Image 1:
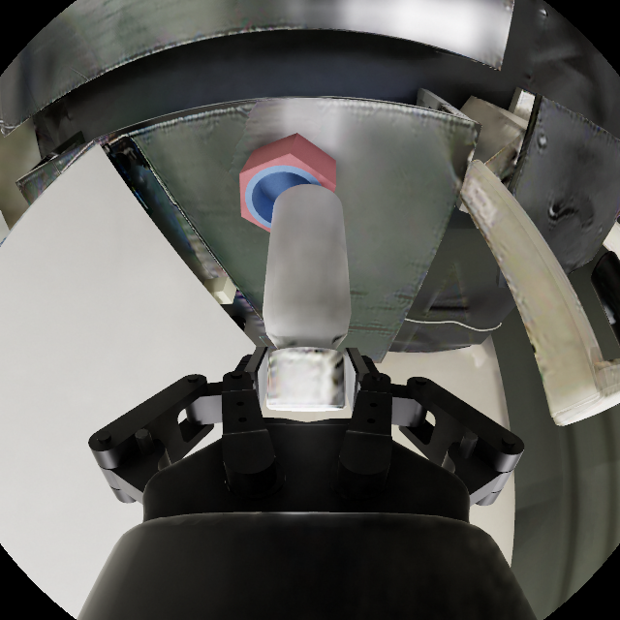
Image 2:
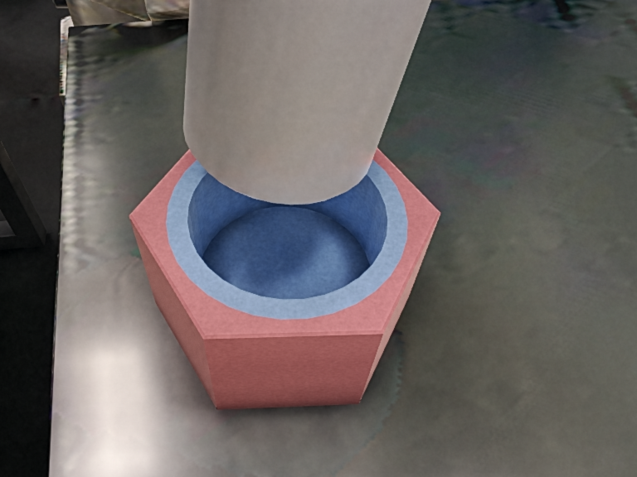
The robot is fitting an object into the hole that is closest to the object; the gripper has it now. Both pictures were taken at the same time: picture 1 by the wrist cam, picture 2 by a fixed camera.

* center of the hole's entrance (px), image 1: (284, 201)
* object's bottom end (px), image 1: (307, 207)
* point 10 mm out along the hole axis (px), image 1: (283, 208)
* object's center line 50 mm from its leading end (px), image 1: (307, 259)
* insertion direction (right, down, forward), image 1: [0.07, -0.84, 0.54]
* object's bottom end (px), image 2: (278, 142)
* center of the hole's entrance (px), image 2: (288, 213)
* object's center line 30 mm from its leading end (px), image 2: (298, 49)
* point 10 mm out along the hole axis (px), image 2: (289, 189)
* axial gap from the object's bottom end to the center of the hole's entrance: 8.5 mm
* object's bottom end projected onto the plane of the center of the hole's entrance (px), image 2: (278, 162)
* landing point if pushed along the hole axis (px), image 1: (308, 202)
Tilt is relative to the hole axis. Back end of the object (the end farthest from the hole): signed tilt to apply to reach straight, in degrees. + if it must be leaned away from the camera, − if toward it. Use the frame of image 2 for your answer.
-6°
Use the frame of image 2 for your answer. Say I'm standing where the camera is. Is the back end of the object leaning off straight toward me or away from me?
Away
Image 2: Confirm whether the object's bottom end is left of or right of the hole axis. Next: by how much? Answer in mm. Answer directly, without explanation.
left, 3.5 mm
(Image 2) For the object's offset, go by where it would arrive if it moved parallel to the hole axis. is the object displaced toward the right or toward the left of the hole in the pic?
toward the left
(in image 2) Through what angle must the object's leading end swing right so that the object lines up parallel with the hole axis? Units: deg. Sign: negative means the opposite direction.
8
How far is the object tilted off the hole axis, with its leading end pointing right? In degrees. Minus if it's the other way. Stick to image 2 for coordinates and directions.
-8
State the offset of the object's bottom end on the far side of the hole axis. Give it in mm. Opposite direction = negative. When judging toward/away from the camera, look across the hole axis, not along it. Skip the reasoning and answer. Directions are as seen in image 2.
19.1
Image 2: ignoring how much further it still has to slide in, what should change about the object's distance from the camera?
make it closer
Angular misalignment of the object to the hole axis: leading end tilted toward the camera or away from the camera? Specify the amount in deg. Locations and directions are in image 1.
toward, 8 degrees
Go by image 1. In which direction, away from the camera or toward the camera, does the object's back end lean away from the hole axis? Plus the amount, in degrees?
away, 8 degrees
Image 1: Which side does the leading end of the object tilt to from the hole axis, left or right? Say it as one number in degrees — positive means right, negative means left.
-6
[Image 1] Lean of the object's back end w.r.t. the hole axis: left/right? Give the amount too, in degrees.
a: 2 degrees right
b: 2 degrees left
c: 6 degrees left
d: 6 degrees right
d
